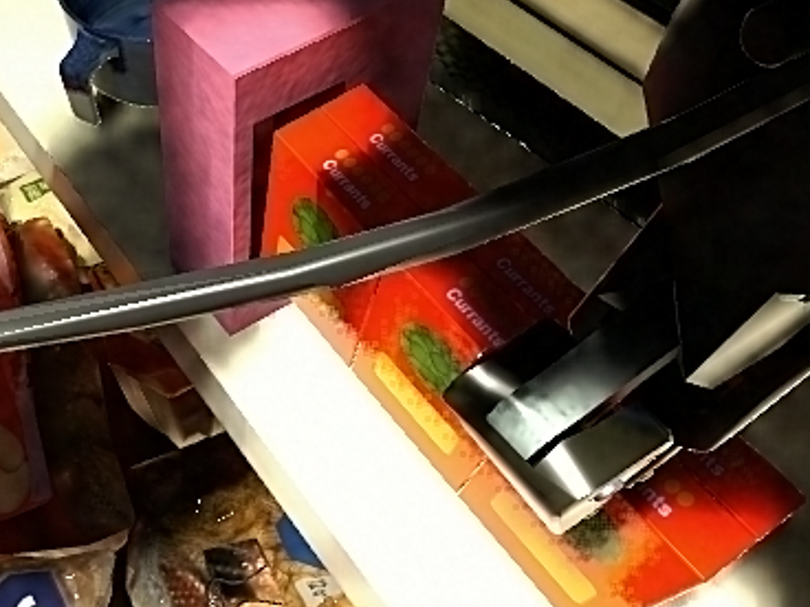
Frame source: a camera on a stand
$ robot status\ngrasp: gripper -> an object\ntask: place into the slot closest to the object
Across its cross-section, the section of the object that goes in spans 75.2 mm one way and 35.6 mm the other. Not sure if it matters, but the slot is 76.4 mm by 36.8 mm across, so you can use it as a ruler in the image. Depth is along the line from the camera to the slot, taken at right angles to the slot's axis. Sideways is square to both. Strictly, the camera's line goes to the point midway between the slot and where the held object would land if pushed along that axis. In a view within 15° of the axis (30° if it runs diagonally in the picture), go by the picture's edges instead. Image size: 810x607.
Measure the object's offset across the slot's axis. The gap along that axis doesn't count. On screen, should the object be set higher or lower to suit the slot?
lower
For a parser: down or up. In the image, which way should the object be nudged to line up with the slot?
down
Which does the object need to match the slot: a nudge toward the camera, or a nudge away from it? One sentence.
It needs a nudge away from the camera.
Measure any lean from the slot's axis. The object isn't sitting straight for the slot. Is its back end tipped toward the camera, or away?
Away
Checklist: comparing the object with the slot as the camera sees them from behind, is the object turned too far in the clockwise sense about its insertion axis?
No
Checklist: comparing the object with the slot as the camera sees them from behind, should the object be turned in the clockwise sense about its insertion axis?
Yes
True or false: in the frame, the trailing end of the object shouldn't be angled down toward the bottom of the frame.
True
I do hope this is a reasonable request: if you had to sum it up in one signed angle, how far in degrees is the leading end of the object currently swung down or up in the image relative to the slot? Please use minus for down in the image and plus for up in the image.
+3°
